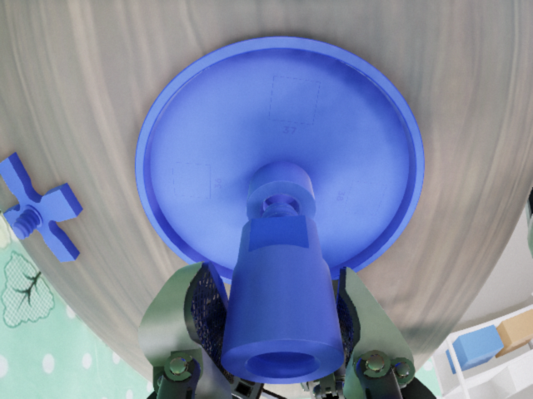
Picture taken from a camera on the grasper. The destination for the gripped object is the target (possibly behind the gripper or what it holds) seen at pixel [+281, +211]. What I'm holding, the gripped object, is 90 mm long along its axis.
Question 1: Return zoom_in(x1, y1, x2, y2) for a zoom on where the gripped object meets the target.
zoom_in(170, 140, 390, 360)
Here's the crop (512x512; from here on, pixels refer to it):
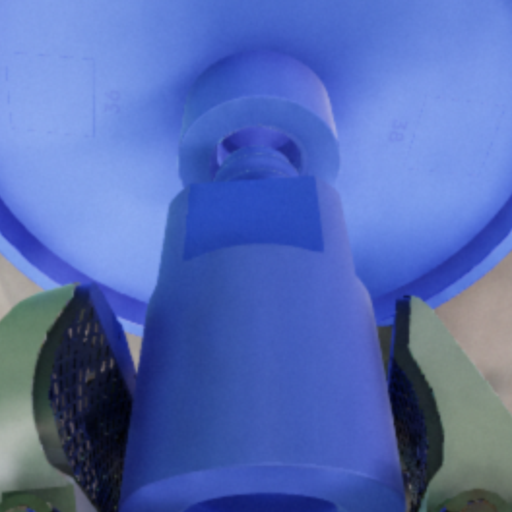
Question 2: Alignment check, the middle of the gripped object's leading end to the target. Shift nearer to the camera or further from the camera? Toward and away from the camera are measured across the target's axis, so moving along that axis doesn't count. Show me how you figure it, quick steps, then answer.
Leading end at [256, 171], target at [258, 167]
Gap along the axis ≈ 8.8 mm
Pushed straight in, it lands at [255, 151]
Its miss has a component of 16.8 px nearer to the camera
Scale that way ≈ 3.09 px/mm
Offset = 16.8 / 3.09 = 5.4 mm
Answer: Further
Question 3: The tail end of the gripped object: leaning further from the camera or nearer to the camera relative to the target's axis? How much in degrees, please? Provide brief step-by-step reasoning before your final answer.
If it were straight, the gripped object would be seen about 37° from end-on
It's seen about 36° from end-on
Its tail end leans 37 - 36 = 1° nearer to the camera, so its leading end points further from the camera
Answer: 1 degree nearer
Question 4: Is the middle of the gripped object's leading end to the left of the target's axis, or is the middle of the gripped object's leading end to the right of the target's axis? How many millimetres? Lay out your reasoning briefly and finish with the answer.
Leading end at [256, 171], target at [258, 167]
Gap along the axis ≈ 8.8 mm
Pushed straight in, it lands at [255, 151]
Its miss has a component of 2.6 px to the left
Scale that way ≈ 3.82 px/mm
Offset = 2.6 / 3.82 = 0.7 mm
Answer: 0.7 mm left
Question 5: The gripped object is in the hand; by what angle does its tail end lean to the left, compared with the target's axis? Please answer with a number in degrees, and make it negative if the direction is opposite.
0
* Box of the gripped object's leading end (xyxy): [220, 142, 291, 198]
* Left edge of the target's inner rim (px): [209, 168]
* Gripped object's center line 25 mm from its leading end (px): [258, 239]
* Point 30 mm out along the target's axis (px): [260, 246]
